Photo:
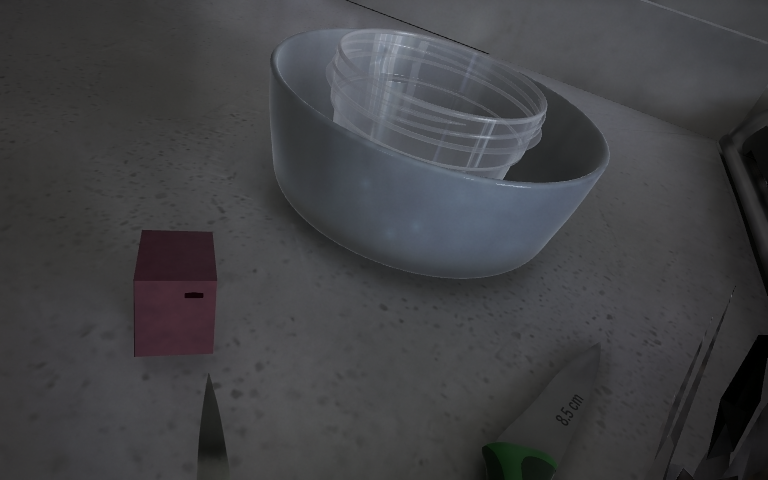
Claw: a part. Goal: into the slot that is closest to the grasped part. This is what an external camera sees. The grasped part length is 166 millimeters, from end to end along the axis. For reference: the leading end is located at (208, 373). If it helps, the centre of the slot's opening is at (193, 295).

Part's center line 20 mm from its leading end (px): (210, 426)
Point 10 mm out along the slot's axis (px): (194, 313)
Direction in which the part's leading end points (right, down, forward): [-0.30, -0.35, 0.89]
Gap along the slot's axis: 33 mm
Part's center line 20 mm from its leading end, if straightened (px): (211, 431)
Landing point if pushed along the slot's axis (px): (204, 304)
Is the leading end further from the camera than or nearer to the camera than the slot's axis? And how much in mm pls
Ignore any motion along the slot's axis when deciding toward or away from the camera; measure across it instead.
Further, 3 mm
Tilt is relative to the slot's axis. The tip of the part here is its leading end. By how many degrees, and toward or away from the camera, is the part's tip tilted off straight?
4 degrees, away from the camera.
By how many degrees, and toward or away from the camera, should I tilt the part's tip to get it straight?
4 degrees, toward the camera.
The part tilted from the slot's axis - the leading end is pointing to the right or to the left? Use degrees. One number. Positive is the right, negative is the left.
0
